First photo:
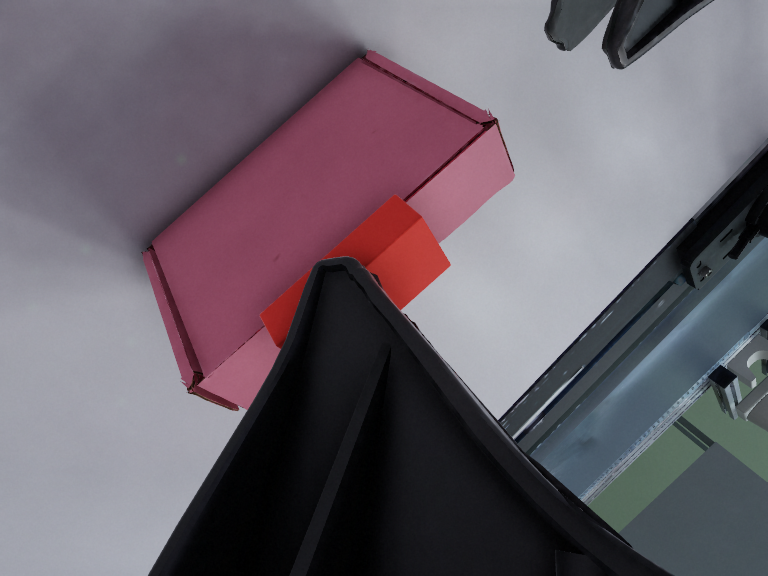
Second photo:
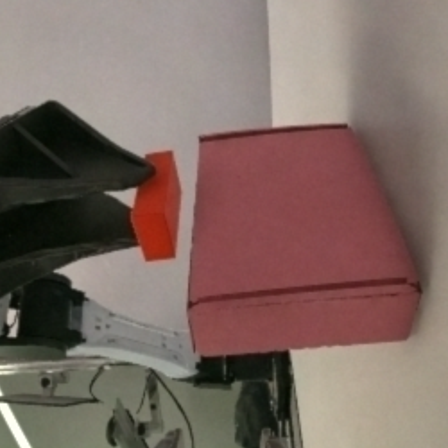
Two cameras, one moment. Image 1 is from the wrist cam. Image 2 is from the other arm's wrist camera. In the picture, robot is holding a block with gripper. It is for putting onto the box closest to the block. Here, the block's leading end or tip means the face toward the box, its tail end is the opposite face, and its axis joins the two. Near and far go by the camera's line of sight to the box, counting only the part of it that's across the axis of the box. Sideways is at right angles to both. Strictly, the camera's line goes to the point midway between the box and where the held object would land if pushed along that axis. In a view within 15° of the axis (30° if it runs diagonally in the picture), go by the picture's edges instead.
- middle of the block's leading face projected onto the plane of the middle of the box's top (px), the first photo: (335, 260)
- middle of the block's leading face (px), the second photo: (174, 200)
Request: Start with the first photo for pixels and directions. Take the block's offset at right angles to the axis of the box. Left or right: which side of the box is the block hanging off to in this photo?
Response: left
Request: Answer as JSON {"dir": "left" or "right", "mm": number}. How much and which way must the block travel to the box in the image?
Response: {"dir": "right", "mm": 4.4}
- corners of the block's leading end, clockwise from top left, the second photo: (172, 149), (182, 192), (176, 259), (163, 212)
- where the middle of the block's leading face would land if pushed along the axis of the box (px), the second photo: (194, 199)
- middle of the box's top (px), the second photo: (196, 227)
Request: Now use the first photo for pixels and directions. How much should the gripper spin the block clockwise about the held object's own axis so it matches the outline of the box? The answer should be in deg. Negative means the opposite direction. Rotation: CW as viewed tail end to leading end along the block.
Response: 0
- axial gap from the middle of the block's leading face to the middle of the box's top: 8.7 mm
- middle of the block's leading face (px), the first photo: (348, 275)
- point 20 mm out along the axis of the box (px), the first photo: (396, 309)
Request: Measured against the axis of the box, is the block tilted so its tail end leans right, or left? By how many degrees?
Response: 0 deg
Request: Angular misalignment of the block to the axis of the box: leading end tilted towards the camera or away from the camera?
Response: towards
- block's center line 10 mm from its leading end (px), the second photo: (151, 203)
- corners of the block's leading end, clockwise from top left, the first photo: (257, 314), (394, 192), (426, 242), (307, 348)
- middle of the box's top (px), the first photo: (365, 274)
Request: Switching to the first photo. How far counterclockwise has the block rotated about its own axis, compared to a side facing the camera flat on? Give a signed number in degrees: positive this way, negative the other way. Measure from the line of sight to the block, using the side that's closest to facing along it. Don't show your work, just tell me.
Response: 3
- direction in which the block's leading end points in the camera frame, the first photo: [-0.51, -0.57, 0.64]
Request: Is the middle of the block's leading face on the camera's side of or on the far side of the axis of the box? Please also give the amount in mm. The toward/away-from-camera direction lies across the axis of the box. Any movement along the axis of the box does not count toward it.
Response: camera's side, 12.4 mm
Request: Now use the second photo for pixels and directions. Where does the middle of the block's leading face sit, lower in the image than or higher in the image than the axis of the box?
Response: higher
